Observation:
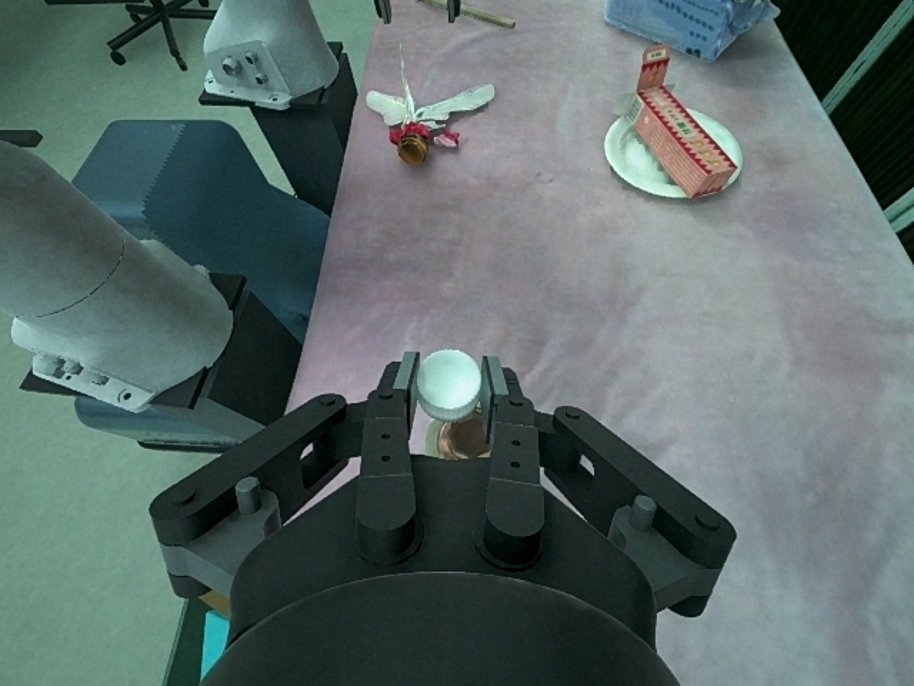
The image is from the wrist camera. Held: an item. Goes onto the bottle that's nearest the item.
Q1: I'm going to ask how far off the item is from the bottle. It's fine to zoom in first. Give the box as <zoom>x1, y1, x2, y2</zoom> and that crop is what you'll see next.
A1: <zoom>380, 310, 580, 510</zoom>
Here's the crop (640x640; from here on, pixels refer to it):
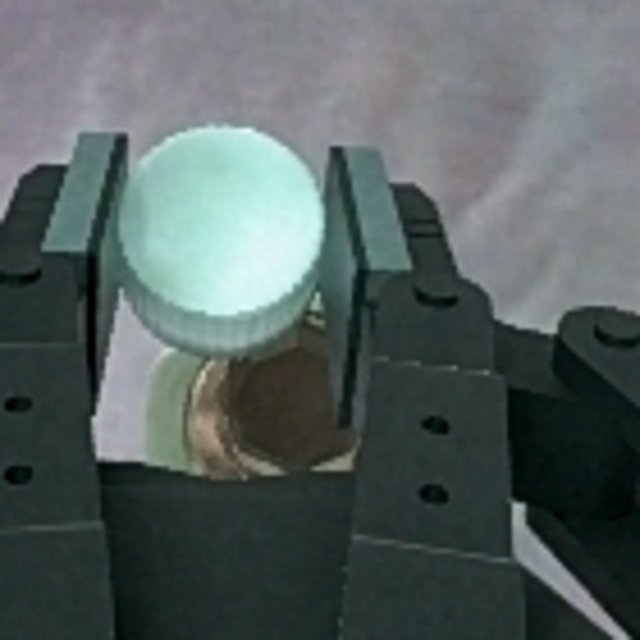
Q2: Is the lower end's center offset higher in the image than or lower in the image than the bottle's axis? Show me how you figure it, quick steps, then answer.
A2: Lower end at [220, 262], bottle at [294, 393]
Gap along the axis ≈ 15.6 mm
Pushed straight on, it lands at [226, 294]
Its miss has a component of 99.1 px toward the top of the picture
Scale that way ≈ 6.52 px/mm
Offset = 99.1 / 6.52 = 15.2 mm
So: higher
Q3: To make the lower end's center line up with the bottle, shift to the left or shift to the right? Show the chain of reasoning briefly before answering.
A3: Lower end at [220, 262], bottle at [294, 393]
Gap along the axis ≈ 15.6 mm
Pushed straight on, it lands at [226, 294]
Its miss has a component of 67.6 px to the left
Scale that way ≈ 6.62 px/mm
Offset = 67.6 / 6.62 = 10.2 mm
So: right
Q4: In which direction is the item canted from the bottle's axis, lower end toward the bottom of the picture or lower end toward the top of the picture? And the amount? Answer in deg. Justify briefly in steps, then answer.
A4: Lower end at [220, 262]
10 mm back along its center line: [220, 234]
If it were straight, that would be at [215, 239]
The difference has a component of 4.6 px toward the top of the picture
At about 6.99 px/mm, that's 4.6 / 6.99 = 0.7 mm
Its upper end leans asin(0.7 / 10) = 4° that way, so its lower end points toward the bottom of the picture
So: down, 4°
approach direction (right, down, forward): [0.05, 0.43, 0.90]
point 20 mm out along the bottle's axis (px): [292, 359]
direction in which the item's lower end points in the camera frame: [-0.03, 0.49, 0.87]
